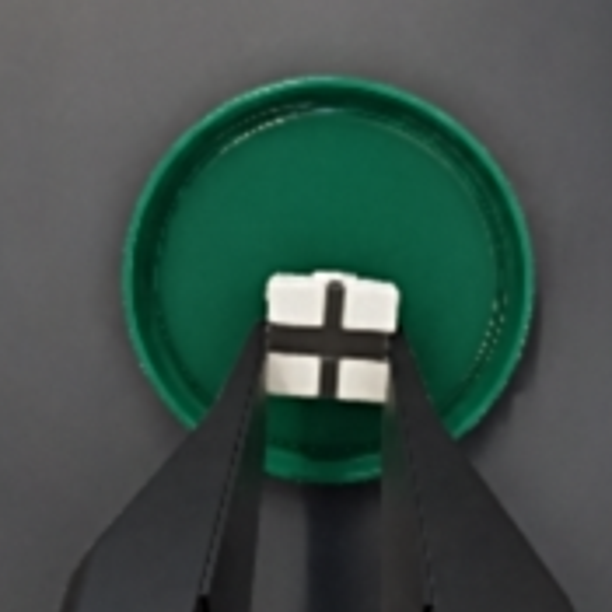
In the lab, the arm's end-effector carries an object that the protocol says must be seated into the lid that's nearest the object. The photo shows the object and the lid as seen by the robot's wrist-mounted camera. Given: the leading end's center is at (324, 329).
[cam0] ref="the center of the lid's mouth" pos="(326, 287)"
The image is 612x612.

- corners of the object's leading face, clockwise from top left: (273, 273), (383, 281), (374, 384), (266, 376)
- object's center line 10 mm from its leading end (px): (323, 339)
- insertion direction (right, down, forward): [0.06, -0.22, 0.97]
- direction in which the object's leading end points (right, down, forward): [0.04, -0.22, 0.97]
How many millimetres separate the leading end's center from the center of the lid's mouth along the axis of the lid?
Unclear from nearly end-on: about 0 to 19 mm. A look from the side would help.
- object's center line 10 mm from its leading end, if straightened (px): (322, 339)
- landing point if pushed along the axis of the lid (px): (325, 323)
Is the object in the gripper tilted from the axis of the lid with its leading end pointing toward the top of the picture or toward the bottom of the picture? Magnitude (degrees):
0 deg
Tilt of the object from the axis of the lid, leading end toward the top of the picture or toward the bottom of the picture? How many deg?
0 deg
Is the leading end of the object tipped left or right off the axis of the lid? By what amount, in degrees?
2 deg left
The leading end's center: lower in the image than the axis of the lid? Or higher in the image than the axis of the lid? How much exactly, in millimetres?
7.9 mm lower
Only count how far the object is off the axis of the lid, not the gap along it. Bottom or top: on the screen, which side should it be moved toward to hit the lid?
top
